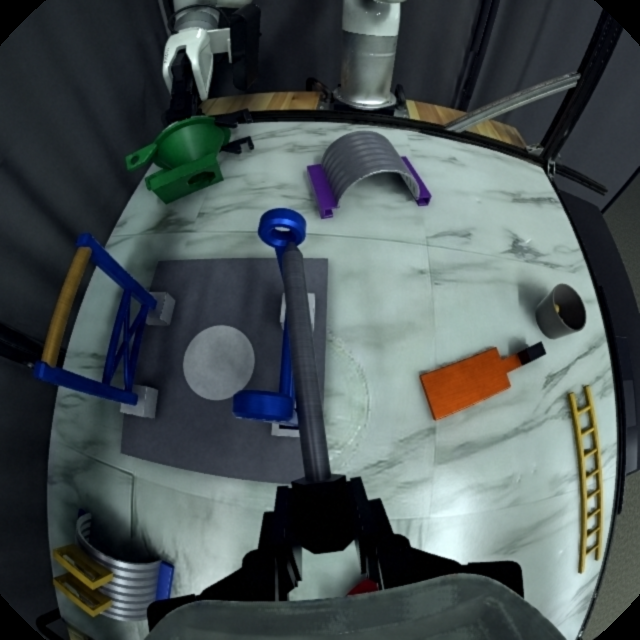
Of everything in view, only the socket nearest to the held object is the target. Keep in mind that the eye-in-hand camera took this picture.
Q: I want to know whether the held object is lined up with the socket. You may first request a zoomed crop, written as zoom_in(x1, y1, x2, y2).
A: zoom_in(240, 200, 340, 300)
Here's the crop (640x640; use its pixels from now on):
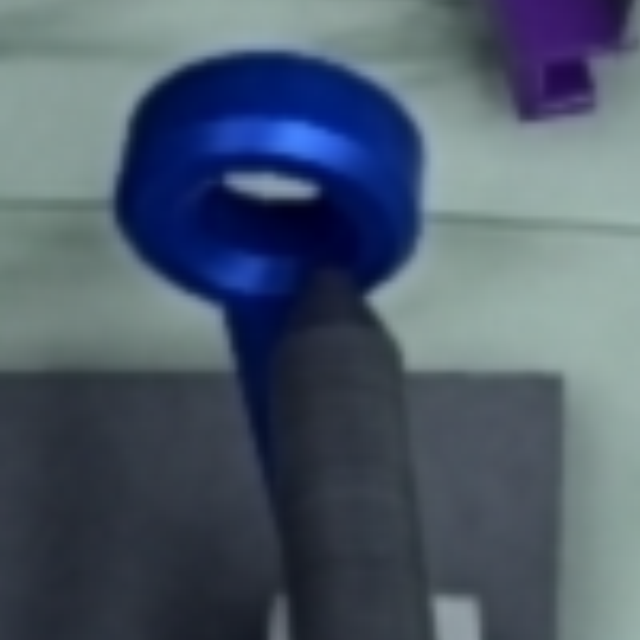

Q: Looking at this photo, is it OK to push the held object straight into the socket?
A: Not yet. Swing the held object's back end 9° to the left, pivoting on its leading end. Move the held object 0.6 cm to the left and 0.2 cm toward the viewer. Then slide it straight in.

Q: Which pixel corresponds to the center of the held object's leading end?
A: [326, 277]

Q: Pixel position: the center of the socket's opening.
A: [263, 237]

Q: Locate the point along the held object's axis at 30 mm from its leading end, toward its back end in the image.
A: [356, 570]

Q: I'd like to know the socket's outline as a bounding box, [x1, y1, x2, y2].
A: [174, 180, 353, 290]

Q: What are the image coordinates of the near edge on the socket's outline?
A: [269, 179]

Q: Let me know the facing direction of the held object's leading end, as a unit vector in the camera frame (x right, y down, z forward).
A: [-0.13, -0.93, 0.35]

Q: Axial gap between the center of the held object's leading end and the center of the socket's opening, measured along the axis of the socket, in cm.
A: 0.3 cm

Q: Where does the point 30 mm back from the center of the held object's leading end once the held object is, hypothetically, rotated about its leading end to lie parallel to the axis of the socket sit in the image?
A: [295, 569]

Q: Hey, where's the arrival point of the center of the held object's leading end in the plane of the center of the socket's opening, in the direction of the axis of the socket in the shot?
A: [329, 255]
